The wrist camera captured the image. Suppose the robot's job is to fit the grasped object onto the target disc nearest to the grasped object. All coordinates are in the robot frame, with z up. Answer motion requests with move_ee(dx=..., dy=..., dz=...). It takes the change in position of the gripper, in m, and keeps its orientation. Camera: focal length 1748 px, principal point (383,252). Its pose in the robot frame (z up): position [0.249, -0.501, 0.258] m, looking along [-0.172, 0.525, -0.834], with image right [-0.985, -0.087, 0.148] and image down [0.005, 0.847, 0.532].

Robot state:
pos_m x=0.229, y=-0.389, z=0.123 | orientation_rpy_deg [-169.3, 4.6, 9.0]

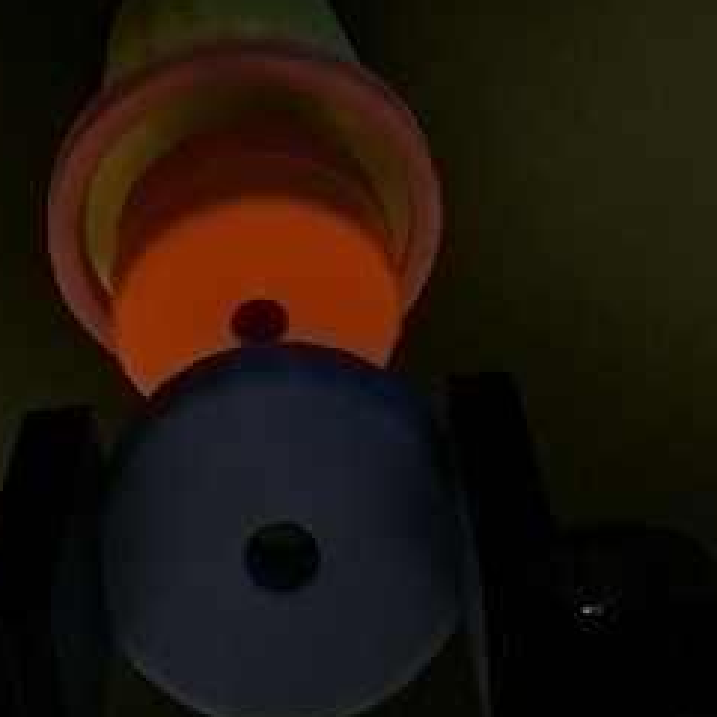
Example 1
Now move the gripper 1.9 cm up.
move_ee(dx=0.000, dy=0.000, dz=0.019)
